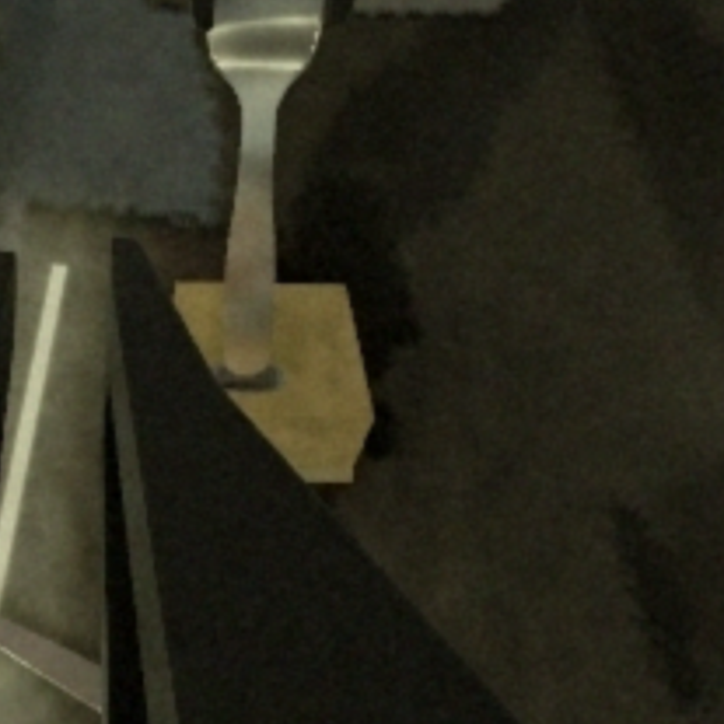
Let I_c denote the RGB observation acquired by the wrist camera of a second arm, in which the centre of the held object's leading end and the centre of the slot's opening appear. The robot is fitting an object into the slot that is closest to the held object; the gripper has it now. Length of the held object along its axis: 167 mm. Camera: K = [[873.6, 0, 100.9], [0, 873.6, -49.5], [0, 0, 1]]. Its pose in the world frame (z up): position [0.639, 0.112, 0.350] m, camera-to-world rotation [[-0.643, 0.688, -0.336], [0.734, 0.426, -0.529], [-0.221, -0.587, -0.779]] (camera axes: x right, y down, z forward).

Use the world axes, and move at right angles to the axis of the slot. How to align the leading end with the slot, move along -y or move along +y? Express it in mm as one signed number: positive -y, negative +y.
0
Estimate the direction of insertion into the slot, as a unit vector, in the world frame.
[0.33, 0.00, -0.94]
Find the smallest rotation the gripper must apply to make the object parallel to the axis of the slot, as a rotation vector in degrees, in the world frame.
[-4, -1, -1]
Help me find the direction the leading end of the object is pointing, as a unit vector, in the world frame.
[0.31, 0.07, -0.95]
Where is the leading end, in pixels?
[245, 374]
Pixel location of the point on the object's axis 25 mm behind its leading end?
[249, 327]
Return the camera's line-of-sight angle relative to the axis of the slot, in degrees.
27
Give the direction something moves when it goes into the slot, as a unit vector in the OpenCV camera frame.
[0.00, 0.78, 0.63]
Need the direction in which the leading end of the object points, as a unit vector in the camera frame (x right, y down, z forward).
[0.06, 0.80, 0.60]
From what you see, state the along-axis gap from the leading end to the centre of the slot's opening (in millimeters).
2
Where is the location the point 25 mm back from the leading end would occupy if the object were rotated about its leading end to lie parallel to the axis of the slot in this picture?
[255, 330]
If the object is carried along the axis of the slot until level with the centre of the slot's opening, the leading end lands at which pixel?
[245, 378]
